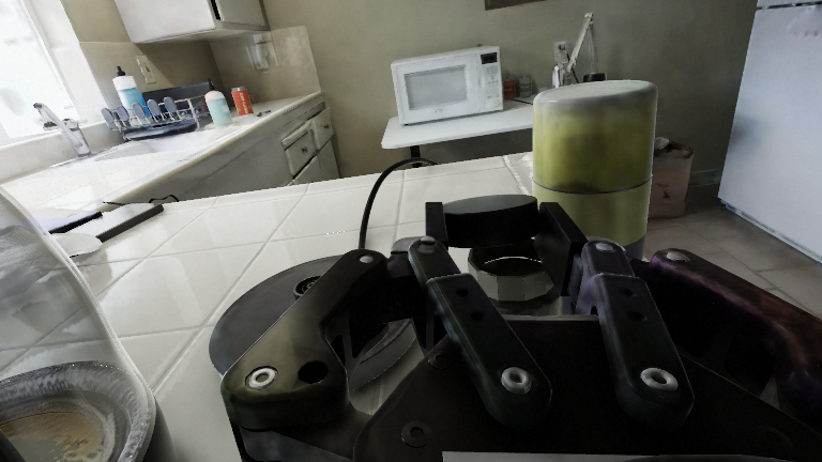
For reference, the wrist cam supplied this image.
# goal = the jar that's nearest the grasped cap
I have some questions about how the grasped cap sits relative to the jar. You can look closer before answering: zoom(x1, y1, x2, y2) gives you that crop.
zoom(370, 170, 590, 390)
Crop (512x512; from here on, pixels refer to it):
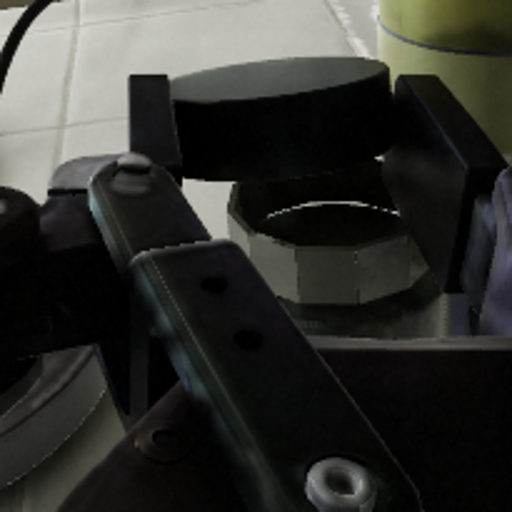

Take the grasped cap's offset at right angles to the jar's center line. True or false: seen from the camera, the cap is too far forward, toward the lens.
False

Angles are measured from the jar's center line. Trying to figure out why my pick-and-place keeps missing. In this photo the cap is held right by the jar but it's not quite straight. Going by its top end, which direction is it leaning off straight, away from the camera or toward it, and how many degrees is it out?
Away from the camera, 12.8°

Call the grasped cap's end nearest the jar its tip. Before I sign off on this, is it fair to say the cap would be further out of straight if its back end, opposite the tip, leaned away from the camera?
Yes

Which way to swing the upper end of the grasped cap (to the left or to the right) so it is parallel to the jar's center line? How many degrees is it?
right, 1.8°

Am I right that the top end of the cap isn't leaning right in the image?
Yes

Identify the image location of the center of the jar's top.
[329, 196]

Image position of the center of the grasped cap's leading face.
[272, 151]

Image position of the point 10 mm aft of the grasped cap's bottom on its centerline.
[266, 99]

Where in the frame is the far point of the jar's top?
[324, 150]

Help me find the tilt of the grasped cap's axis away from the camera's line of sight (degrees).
76.2°

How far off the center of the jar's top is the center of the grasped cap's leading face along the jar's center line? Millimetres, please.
9 mm

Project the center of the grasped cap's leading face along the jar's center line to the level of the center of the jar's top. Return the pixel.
[275, 193]

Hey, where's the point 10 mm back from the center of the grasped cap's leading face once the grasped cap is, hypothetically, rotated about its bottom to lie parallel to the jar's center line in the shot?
[268, 102]
